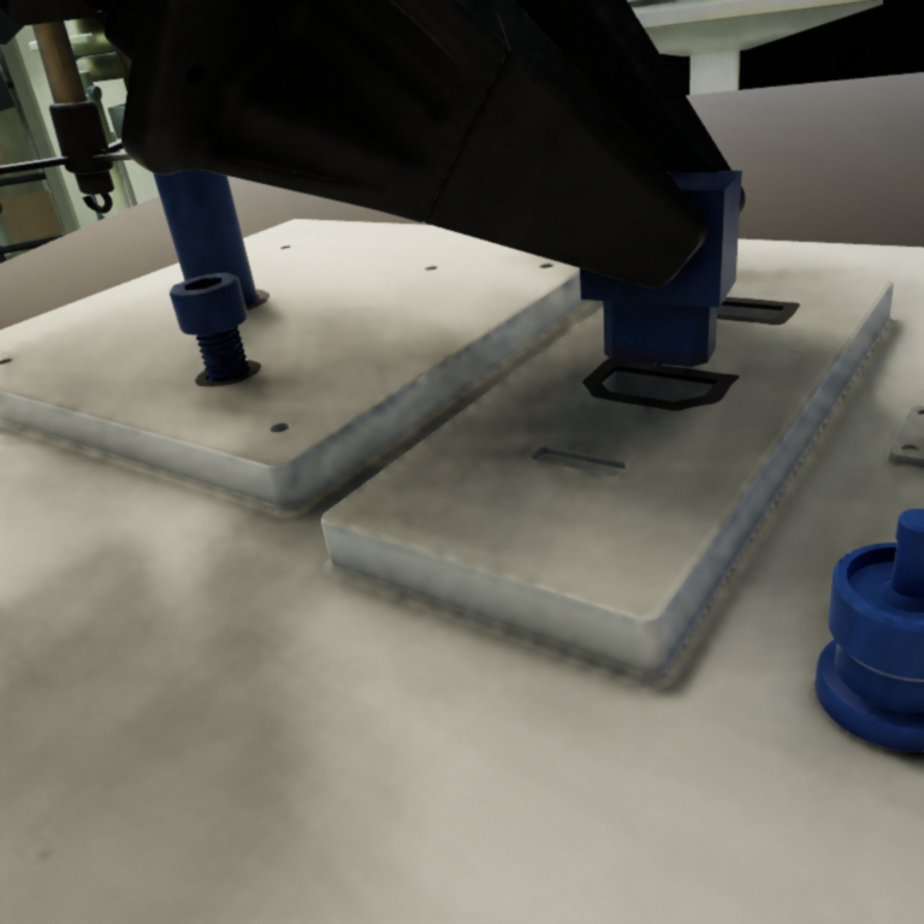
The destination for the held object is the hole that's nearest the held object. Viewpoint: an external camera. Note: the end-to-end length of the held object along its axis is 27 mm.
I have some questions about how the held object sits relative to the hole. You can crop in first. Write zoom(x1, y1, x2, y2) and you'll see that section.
zoom(550, 280, 740, 470)
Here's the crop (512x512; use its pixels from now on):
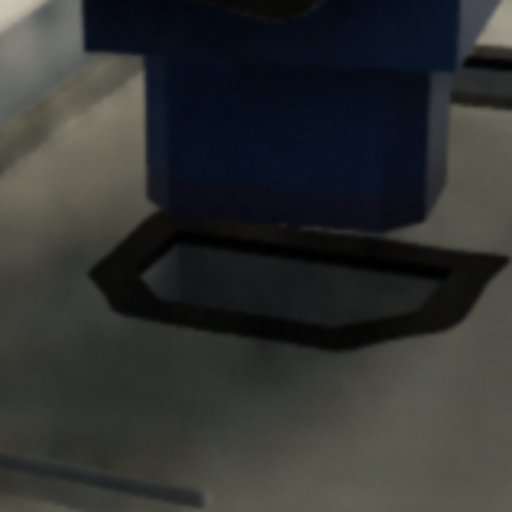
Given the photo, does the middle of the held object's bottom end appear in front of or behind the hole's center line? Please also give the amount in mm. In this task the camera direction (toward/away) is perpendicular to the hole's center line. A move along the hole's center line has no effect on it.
In front, 2.4 mm
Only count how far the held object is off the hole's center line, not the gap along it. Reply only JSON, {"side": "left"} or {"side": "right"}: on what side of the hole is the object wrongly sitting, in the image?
{"side": "right"}
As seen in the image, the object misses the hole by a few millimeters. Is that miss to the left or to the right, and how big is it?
To the right, 0.8 mm
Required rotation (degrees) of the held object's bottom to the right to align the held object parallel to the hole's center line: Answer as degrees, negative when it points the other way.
1
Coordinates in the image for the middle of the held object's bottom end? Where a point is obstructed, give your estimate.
(290, 197)
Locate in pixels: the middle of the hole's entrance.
(279, 279)
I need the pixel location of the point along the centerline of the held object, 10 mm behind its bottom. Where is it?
(292, 34)
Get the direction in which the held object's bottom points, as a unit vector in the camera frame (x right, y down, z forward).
[0.11, 0.87, 0.49]
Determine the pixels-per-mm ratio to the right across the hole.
16.7
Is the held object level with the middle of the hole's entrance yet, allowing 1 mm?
No
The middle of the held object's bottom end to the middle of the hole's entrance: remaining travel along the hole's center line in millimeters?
6.4 mm
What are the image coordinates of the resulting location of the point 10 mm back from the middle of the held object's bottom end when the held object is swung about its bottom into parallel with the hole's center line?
(288, 34)
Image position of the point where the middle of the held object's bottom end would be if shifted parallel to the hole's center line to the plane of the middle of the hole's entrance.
(291, 295)
